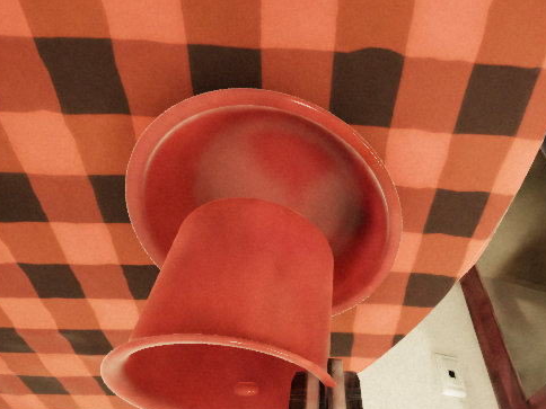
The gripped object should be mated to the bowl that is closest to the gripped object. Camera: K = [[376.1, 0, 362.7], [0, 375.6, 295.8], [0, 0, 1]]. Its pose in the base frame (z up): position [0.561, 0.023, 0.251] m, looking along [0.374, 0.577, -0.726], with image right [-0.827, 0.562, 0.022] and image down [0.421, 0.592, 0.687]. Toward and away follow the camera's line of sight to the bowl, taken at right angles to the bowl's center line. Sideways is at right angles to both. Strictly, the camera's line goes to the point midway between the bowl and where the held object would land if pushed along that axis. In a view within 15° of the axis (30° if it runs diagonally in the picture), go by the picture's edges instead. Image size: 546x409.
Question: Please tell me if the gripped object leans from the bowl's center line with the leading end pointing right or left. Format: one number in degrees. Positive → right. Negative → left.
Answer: -2
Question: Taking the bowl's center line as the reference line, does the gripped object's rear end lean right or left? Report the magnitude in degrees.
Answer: 2 degrees right
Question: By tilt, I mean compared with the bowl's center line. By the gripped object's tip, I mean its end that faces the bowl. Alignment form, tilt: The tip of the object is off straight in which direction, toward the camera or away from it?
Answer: The tip is off straight by 9° toward the camera.
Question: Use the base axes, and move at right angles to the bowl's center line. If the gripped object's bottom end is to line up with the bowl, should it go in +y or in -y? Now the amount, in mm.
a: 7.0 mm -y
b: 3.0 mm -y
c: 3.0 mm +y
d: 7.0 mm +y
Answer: d
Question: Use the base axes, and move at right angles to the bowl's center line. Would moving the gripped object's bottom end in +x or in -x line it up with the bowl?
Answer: +x
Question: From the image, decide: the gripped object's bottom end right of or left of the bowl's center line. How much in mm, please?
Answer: 2.7 mm left
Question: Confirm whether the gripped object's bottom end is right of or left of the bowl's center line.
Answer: Left
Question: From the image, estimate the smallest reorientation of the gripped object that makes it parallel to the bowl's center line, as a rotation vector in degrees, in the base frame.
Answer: [7, -6, 0]
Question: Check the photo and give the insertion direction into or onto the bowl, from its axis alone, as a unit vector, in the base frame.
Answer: [0.00, 0.00, -1.00]
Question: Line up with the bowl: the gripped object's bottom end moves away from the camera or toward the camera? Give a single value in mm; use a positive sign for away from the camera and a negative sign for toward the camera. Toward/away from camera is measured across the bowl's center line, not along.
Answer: +8.7
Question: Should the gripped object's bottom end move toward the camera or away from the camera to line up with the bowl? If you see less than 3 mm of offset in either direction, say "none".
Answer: Away
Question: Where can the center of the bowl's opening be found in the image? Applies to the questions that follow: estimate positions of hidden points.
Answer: (269, 235)
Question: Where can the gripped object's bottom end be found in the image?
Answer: (259, 254)
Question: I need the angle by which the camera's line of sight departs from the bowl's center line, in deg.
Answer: 36
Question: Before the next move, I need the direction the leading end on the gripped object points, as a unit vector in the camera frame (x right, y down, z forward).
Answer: [0.00, -0.80, 0.60]
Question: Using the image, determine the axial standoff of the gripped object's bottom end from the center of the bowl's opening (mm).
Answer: 30.6
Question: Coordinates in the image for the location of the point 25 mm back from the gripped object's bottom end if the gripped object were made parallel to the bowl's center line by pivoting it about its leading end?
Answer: (250, 284)
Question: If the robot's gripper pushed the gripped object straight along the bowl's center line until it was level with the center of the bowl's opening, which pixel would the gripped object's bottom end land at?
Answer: (268, 223)
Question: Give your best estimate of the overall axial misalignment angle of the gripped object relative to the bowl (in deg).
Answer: 10
